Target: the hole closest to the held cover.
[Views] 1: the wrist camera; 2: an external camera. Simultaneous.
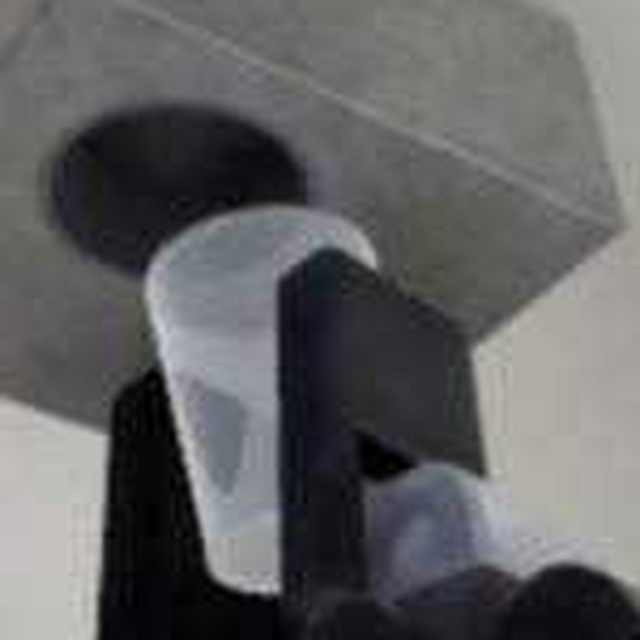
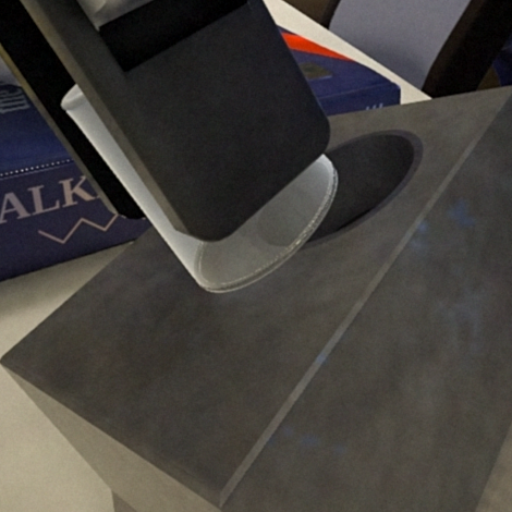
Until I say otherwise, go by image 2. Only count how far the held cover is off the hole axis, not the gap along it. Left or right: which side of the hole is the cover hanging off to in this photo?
left
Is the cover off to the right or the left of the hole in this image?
The left
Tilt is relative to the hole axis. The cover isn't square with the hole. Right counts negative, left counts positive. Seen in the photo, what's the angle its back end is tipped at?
7.6°
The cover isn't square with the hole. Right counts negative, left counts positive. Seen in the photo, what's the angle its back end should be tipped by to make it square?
-7.6°
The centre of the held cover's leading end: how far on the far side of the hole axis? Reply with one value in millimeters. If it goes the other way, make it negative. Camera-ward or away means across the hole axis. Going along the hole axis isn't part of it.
-4.5
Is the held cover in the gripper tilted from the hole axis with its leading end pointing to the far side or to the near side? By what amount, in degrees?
Far side, 4.5°
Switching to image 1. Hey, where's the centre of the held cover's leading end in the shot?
(260, 273)
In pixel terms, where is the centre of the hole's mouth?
(178, 198)
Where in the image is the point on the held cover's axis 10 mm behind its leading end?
(273, 354)
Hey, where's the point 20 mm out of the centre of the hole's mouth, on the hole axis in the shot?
(171, 354)
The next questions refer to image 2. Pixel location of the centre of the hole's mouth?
(334, 185)
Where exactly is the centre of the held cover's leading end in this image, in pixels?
(266, 219)
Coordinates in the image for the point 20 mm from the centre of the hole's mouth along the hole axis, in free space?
(273, 80)
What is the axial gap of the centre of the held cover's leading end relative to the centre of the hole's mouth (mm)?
3.3 mm
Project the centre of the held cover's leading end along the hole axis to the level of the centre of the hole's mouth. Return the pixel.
(276, 236)
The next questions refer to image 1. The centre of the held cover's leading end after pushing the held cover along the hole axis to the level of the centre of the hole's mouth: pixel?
(260, 250)
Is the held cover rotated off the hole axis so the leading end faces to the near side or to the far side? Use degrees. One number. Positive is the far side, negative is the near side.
-4.9
